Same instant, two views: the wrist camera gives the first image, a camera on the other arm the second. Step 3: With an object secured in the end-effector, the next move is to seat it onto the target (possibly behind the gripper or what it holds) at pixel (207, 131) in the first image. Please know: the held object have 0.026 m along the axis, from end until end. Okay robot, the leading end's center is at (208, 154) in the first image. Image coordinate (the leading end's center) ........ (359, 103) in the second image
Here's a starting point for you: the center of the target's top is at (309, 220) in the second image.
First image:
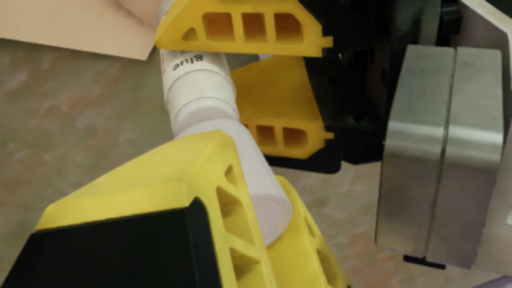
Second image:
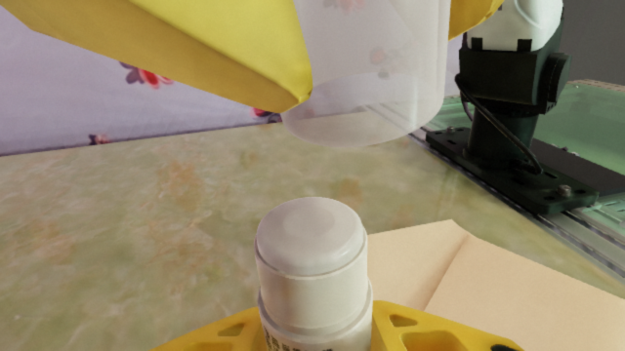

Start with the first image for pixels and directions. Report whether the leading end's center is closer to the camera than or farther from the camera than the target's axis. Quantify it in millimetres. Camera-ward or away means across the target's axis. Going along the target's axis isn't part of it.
9.1 mm closer
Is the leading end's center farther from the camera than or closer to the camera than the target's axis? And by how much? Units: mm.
9.1 mm closer
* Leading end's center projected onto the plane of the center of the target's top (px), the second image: (356, 216)
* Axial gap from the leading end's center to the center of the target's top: 22.3 mm
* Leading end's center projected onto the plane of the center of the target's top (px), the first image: (200, 108)
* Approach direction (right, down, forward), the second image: [0.05, 0.88, 0.47]
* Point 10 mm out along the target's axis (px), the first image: (210, 150)
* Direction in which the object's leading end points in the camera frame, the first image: [-0.38, -0.67, 0.63]
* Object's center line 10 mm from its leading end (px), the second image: (351, 40)
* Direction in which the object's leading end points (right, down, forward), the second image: [0.19, 0.77, 0.61]
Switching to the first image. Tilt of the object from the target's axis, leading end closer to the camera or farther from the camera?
Closer
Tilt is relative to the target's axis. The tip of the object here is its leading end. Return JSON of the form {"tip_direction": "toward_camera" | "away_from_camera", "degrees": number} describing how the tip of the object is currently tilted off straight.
{"tip_direction": "toward_camera", "degrees": 8}
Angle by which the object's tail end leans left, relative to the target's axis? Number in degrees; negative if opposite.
-11
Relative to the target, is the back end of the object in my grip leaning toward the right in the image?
Yes
